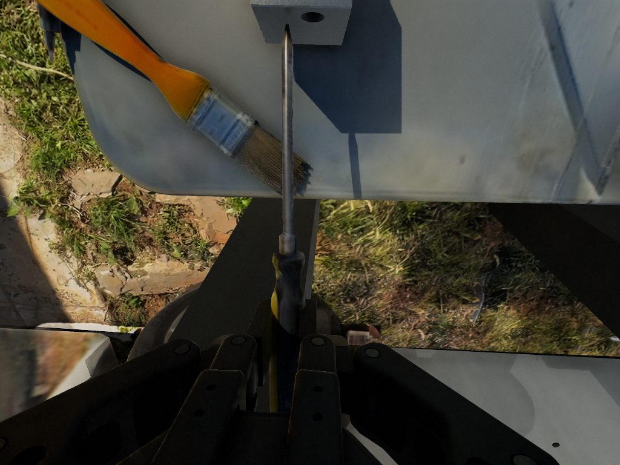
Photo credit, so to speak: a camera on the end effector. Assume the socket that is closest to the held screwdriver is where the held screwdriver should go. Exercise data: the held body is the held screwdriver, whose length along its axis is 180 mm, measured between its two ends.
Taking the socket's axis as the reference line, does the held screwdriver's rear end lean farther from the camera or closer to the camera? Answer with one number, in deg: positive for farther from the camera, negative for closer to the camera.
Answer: -1

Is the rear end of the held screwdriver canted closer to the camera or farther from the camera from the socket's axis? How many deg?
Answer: Closer, 1°

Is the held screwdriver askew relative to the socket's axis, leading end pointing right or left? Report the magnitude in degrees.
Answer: 0°

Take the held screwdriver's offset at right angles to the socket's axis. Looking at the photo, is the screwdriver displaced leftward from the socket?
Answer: Yes

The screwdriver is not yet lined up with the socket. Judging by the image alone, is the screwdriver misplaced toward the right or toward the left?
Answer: Toward the left

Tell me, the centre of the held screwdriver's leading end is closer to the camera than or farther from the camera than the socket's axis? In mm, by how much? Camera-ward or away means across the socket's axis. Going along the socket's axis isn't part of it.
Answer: Farther, 2.1 mm

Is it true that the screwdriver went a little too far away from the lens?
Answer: Yes

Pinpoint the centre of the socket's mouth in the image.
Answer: (312, 17)

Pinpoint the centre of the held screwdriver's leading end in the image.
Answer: (287, 24)

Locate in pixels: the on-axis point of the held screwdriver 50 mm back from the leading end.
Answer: (286, 155)

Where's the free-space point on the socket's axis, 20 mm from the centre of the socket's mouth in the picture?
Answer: (311, 73)

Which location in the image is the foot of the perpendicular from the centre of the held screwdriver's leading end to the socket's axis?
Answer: (312, 23)

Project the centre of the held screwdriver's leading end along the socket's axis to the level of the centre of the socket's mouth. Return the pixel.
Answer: (287, 18)
